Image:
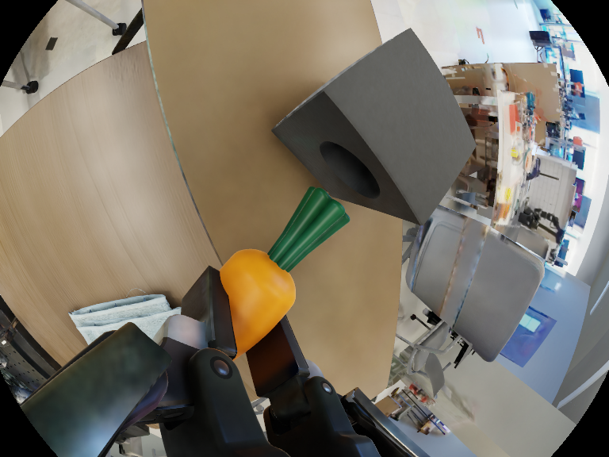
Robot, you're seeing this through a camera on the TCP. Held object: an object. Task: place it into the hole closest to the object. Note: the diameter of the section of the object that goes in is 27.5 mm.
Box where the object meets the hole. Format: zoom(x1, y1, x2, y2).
zoom(110, 60, 420, 370)
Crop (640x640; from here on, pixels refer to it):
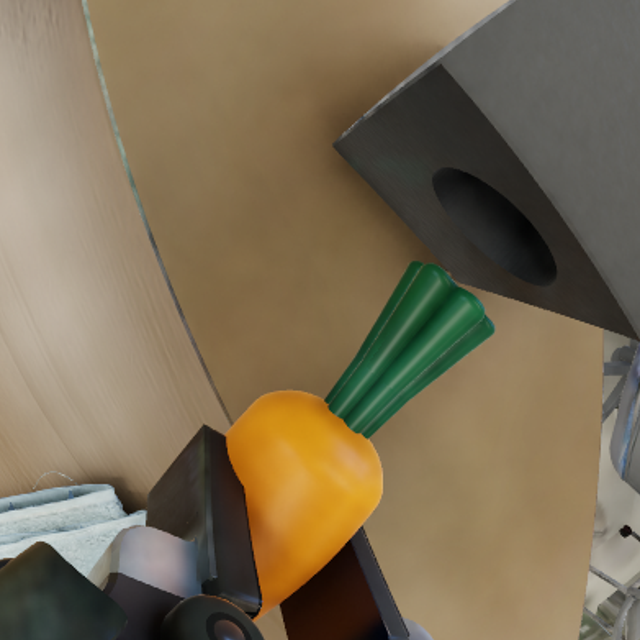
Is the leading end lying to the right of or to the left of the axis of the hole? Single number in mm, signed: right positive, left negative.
3.0
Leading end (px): [458, 290]
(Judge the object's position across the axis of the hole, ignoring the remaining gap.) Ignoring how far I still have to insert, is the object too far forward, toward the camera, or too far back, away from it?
It's too far back.
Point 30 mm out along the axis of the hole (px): [380, 349]
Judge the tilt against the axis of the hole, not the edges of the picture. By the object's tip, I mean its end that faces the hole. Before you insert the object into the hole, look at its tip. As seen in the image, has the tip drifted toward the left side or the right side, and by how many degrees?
The left side, 2 degrees
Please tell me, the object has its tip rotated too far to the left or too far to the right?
Too far to the left.
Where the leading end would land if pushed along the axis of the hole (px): [500, 244]
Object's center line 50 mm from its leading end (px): [283, 491]
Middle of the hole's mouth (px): [492, 229]
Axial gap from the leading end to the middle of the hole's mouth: 12.1 mm
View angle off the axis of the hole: 70°
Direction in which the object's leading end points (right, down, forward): [0.66, -0.75, 0.04]
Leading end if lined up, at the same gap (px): [448, 275]
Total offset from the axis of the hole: 4.6 mm
